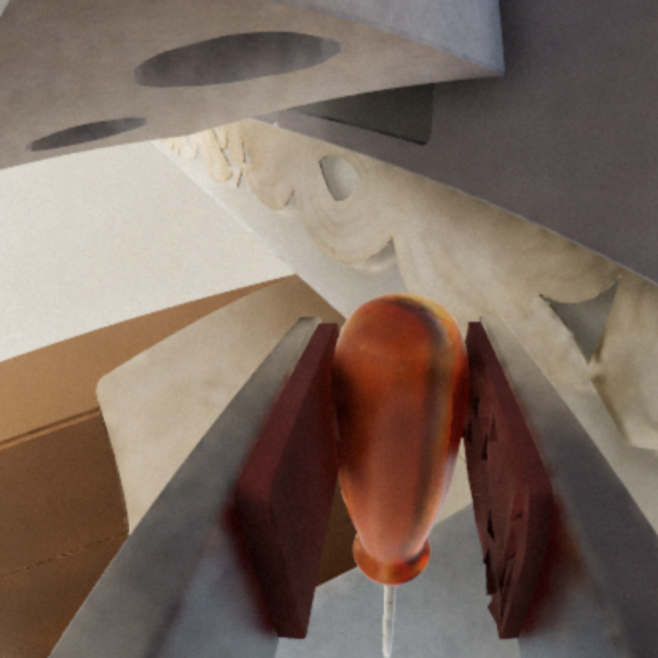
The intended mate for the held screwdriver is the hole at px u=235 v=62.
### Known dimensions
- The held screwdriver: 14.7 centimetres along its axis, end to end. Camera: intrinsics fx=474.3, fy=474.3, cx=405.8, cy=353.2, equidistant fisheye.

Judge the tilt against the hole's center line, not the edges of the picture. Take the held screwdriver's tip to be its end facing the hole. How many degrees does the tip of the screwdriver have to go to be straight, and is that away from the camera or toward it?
15°, away from the camera
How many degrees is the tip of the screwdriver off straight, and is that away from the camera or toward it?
15°, toward the camera
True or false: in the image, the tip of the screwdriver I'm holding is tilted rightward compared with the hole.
True
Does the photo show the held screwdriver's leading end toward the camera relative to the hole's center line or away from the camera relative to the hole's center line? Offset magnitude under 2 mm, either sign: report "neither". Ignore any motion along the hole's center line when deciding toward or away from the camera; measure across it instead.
neither
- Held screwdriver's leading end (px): [403, 308]
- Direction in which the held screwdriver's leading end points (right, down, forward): [0.05, -0.79, -0.61]
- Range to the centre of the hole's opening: 5.8 cm
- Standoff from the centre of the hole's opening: 32.1 mm
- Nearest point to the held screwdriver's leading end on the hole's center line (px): [269, 327]
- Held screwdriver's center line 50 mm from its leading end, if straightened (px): [423, 573]
